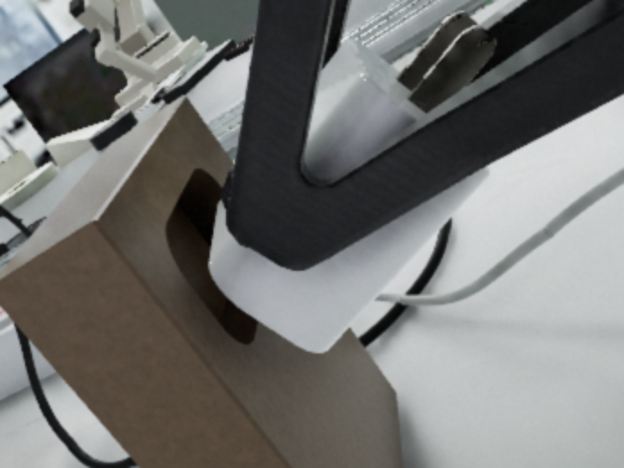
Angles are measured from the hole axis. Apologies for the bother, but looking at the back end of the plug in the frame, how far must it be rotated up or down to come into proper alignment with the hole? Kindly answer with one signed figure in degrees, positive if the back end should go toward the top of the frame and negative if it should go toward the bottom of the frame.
-19°

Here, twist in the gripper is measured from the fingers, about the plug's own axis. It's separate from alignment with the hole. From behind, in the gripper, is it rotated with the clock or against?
against

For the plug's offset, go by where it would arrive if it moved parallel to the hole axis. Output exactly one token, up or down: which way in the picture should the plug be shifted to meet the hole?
up

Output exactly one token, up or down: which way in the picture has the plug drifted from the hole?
down

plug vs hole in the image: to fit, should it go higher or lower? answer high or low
high

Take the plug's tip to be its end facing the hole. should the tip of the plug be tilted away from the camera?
no

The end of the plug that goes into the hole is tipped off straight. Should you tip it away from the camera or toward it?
toward

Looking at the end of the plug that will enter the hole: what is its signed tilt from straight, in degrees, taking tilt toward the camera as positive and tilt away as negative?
-4°

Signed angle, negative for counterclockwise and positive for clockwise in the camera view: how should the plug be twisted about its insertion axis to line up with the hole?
4°

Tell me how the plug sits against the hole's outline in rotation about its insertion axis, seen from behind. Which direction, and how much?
Counterclockwise, 4 degrees
